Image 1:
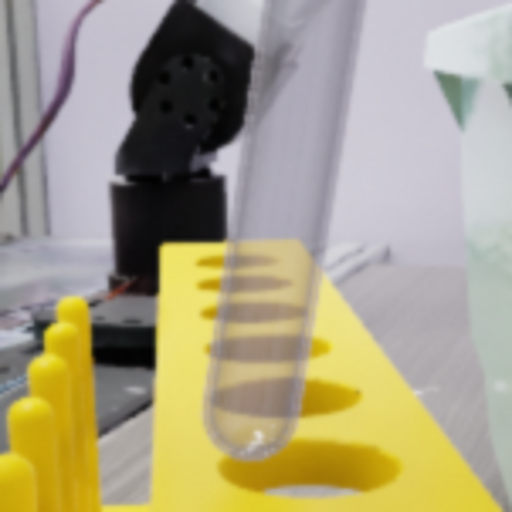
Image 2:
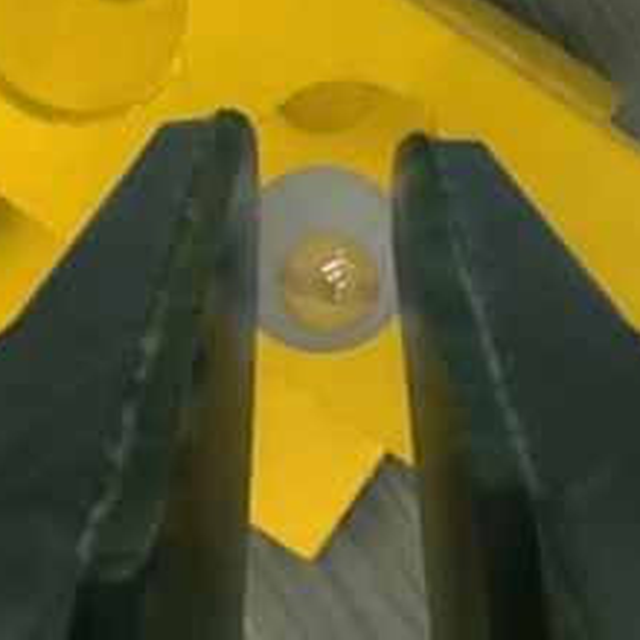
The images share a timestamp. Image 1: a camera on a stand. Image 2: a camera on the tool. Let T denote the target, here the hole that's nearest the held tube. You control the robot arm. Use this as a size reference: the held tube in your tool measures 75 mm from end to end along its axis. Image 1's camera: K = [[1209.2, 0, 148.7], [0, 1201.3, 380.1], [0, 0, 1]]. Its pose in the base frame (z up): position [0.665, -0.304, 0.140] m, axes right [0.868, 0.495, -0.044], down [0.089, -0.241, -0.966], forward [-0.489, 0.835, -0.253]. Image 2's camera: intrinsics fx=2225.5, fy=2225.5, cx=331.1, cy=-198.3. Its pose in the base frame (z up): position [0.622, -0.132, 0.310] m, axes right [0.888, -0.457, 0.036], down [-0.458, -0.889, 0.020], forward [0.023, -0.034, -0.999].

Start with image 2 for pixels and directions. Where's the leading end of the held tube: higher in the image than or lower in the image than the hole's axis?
lower

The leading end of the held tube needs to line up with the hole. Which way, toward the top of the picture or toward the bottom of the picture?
up

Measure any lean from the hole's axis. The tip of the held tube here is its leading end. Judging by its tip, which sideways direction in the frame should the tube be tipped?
Left

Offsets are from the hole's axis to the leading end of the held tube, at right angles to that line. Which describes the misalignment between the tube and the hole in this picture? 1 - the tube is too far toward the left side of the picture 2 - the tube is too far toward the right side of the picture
1

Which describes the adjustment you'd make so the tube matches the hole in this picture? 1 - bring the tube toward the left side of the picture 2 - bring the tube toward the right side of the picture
2

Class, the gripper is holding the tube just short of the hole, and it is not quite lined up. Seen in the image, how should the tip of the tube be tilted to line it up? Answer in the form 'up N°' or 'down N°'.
up 14.6°

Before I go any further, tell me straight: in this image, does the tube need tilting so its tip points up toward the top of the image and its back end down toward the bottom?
Yes

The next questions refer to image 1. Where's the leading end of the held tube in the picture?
(242, 459)

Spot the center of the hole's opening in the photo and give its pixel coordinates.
(309, 465)

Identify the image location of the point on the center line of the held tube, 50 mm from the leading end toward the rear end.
(308, 38)

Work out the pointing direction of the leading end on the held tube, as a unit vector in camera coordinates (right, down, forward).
[-0.15, 0.99, 0.08]

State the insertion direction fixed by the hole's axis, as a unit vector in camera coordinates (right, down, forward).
[0.04, 0.97, 0.25]

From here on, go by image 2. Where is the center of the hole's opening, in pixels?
(348, 191)

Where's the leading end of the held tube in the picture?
(329, 284)

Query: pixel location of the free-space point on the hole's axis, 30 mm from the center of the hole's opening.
(364, 260)

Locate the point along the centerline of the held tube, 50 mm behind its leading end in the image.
(325, 269)

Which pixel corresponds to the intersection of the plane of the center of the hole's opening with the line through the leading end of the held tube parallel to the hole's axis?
(329, 279)

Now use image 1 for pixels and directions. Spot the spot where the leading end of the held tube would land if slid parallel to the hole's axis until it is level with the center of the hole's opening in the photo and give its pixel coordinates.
(243, 476)
